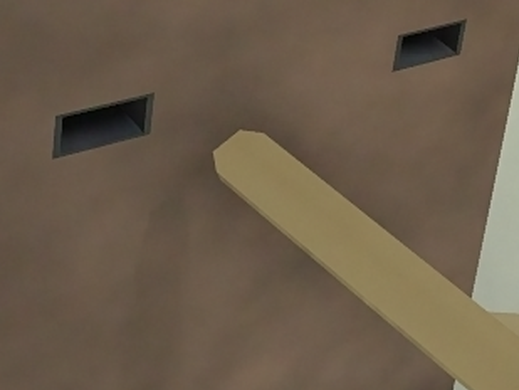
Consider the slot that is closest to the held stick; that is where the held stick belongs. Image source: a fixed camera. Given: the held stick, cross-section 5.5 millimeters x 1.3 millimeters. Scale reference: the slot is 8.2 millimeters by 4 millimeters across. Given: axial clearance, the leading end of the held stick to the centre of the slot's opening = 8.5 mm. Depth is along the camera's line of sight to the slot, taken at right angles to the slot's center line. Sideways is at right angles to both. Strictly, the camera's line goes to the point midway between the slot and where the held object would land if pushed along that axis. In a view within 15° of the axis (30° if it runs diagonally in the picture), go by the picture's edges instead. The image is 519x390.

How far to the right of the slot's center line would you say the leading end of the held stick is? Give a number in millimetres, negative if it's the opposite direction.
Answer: +6.8
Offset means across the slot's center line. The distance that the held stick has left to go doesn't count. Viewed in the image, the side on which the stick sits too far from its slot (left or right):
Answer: Right
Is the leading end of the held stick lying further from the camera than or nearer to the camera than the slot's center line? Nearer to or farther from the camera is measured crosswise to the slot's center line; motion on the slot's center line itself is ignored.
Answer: further
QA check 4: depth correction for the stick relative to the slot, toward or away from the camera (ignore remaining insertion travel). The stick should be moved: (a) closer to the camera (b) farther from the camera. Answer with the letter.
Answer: a
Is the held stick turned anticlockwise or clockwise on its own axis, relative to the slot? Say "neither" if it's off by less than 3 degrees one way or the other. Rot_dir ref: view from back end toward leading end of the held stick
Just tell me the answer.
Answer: anticlockwise
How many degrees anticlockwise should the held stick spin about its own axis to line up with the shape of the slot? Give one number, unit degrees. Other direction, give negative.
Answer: -27.4
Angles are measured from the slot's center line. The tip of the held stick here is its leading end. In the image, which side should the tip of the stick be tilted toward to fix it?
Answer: Right
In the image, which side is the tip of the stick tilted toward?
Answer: Left
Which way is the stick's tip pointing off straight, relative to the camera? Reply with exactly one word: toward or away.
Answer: toward
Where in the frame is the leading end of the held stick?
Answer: (228, 145)
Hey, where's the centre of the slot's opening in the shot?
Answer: (104, 125)
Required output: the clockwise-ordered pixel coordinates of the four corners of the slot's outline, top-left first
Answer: (62, 117), (147, 97), (143, 133), (59, 154)
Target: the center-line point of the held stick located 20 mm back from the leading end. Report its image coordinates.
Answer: (363, 256)
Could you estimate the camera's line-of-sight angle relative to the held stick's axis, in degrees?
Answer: 49.6 degrees
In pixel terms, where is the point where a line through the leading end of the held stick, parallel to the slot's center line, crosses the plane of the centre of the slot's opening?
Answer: (185, 101)
